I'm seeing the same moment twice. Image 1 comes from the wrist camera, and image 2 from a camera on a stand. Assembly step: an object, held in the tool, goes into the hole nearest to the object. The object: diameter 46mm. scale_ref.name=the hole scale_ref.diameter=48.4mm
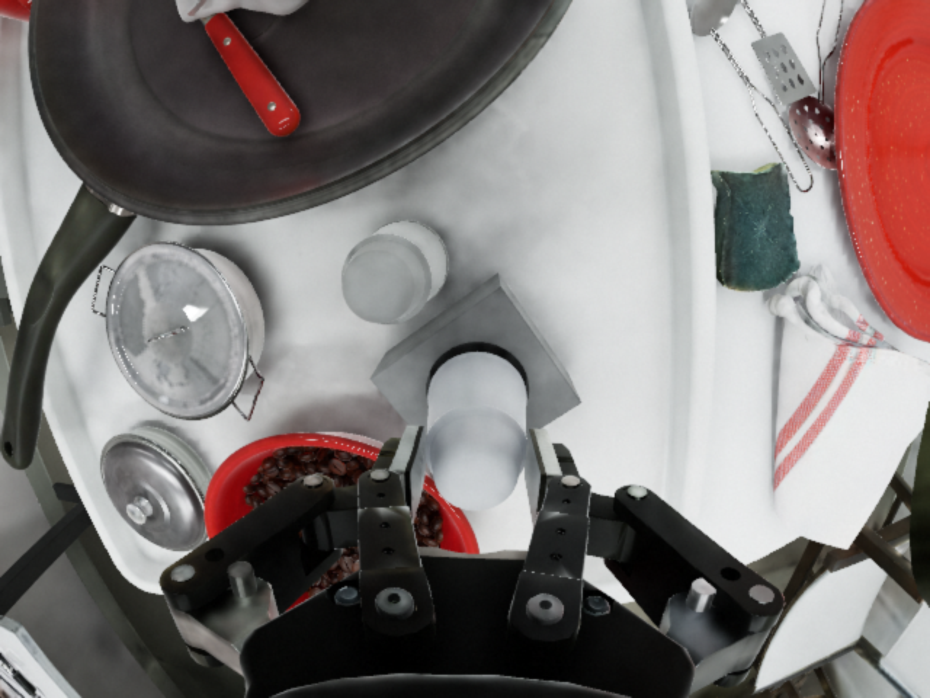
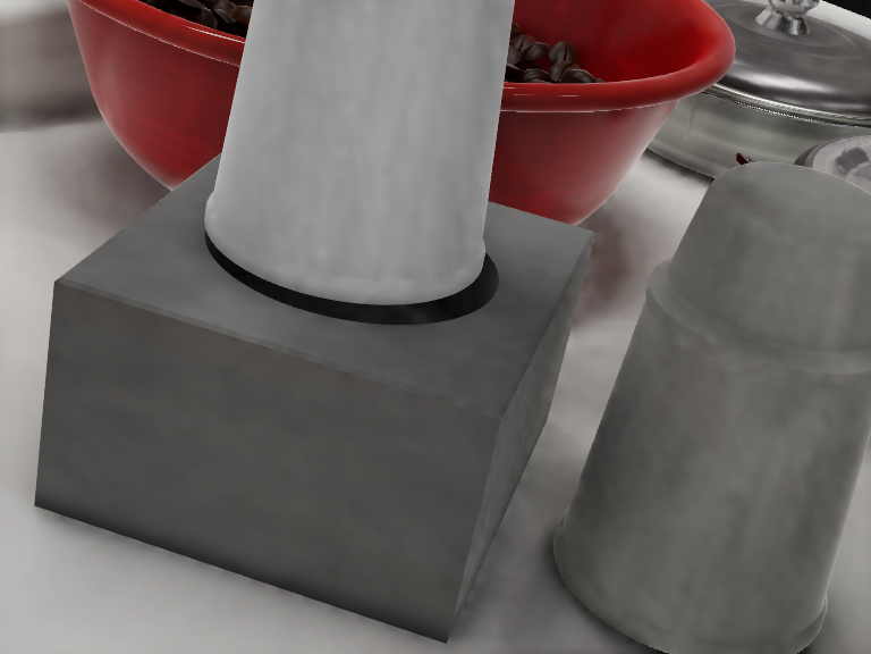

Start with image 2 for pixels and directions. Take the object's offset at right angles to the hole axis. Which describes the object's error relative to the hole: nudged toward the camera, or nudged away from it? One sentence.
It's nudged away from the camera.
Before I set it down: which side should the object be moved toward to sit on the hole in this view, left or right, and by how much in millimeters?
Right, 1.8 millimeters
